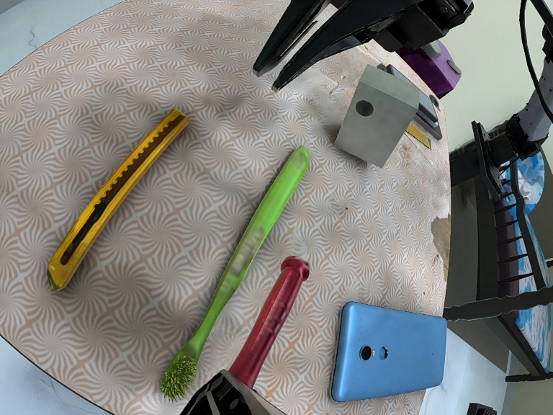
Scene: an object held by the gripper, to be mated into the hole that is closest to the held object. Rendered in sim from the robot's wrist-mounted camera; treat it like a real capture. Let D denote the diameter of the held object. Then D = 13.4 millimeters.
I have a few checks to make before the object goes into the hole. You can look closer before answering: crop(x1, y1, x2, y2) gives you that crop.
crop(170, 50, 490, 370)
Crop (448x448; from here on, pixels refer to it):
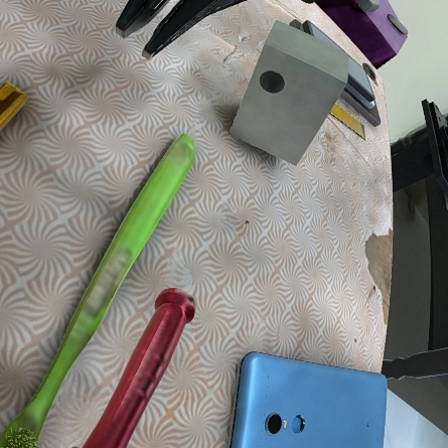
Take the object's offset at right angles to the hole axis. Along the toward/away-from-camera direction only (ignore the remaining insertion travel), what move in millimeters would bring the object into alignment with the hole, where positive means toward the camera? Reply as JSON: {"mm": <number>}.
{"mm": 2.8}
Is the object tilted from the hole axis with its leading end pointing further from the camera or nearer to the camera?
Further
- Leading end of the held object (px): (177, 303)
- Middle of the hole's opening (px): (272, 82)
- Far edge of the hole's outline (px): (268, 92)
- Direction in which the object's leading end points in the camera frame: [0.34, -0.42, 0.84]
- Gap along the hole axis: 140.0 mm
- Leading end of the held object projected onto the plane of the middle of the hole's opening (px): (270, 86)
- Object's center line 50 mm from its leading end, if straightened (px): (107, 443)
